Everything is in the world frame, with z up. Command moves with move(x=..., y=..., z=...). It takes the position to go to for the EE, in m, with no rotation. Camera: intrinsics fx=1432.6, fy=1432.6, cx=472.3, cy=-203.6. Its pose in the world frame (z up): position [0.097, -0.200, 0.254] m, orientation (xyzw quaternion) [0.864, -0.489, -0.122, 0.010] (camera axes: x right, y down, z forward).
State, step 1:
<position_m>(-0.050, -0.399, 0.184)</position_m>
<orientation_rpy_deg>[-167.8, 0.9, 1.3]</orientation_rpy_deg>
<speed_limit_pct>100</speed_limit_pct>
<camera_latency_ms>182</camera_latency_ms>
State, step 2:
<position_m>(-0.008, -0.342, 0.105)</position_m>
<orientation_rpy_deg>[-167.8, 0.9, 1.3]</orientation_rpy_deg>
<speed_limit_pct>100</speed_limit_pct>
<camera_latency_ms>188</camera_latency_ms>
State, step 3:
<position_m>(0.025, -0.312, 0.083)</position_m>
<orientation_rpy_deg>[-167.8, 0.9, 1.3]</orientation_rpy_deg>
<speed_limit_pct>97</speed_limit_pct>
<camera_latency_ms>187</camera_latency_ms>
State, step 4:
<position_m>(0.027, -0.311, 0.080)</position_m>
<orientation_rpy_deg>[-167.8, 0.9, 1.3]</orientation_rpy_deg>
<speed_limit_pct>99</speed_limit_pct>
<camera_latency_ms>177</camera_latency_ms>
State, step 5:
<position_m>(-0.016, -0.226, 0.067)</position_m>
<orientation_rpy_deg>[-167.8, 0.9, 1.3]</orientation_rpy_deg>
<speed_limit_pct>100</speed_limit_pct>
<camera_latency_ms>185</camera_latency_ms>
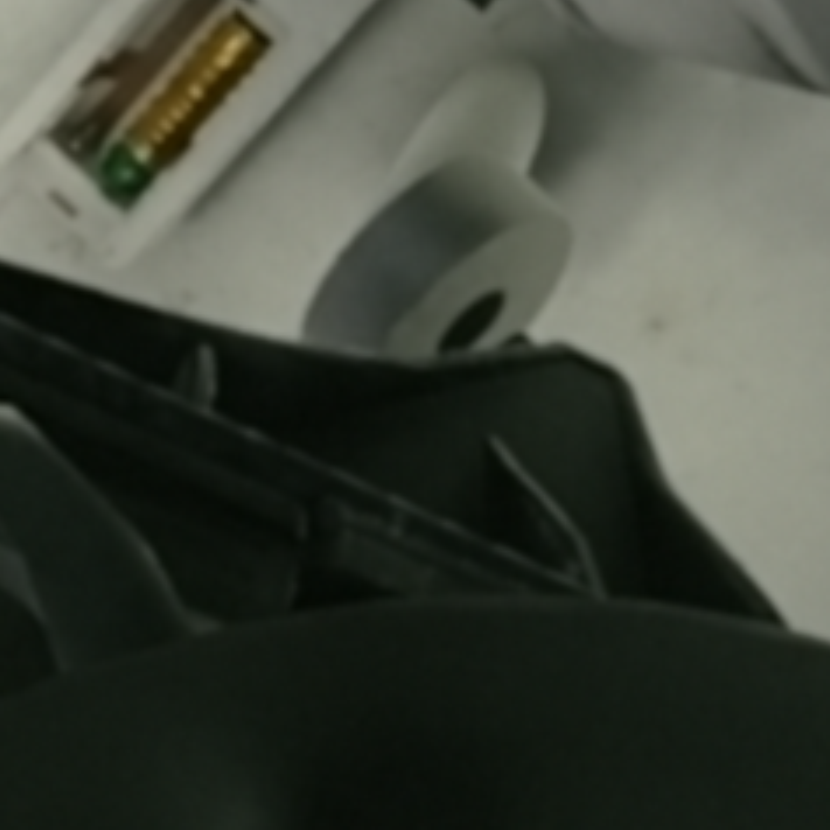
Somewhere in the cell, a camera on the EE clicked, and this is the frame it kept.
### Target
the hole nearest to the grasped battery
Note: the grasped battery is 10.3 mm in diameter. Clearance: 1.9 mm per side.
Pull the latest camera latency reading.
185 ms
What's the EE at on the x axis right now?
-0.016
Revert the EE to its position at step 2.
move(x=-0.008, y=-0.342, z=0.105)
